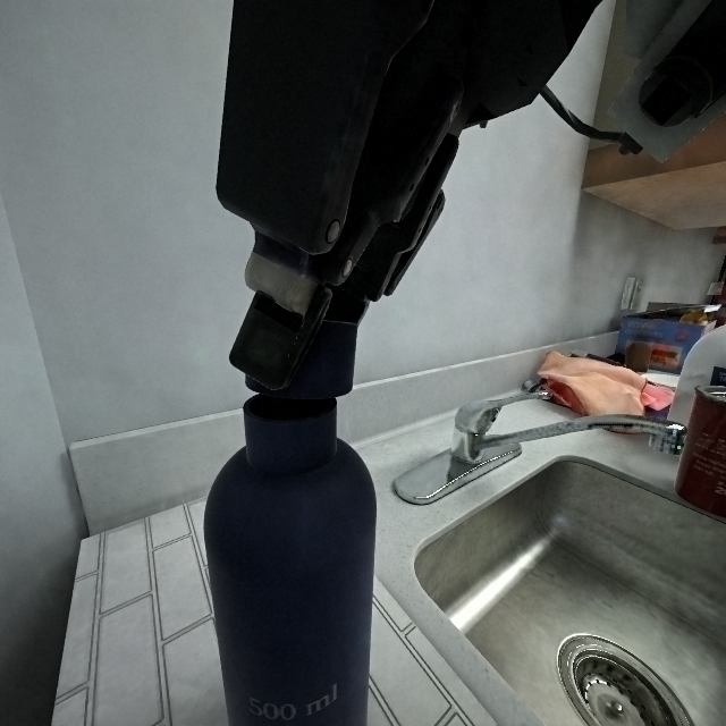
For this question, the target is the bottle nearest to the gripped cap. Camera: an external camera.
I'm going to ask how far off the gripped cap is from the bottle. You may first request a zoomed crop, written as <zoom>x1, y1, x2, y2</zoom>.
<zoom>200, 280, 430, 510</zoom>
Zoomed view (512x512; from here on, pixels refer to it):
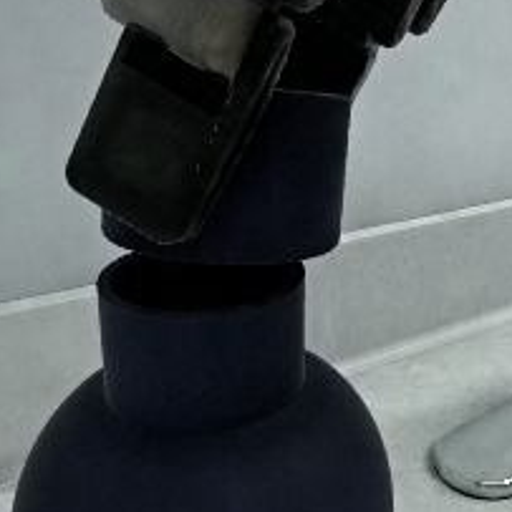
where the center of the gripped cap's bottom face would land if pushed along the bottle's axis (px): x=225, y=265
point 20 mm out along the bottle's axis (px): x=199, y=164
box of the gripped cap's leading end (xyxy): [101, 213, 338, 266]
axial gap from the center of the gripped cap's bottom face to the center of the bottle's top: 6 mm
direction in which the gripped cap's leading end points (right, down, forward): [-0.09, 0.99, 0.13]
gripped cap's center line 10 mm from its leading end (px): x=227, y=182
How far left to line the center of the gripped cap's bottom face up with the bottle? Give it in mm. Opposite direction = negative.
4
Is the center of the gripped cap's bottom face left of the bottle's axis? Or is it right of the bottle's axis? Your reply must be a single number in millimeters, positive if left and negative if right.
-4
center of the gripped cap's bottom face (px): x=224, y=236
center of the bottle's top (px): x=203, y=271
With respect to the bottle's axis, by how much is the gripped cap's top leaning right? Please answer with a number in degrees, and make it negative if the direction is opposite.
5
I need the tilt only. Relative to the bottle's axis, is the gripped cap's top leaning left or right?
right
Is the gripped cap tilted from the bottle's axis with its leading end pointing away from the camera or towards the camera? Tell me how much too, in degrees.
towards, 7°
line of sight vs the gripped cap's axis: 77°
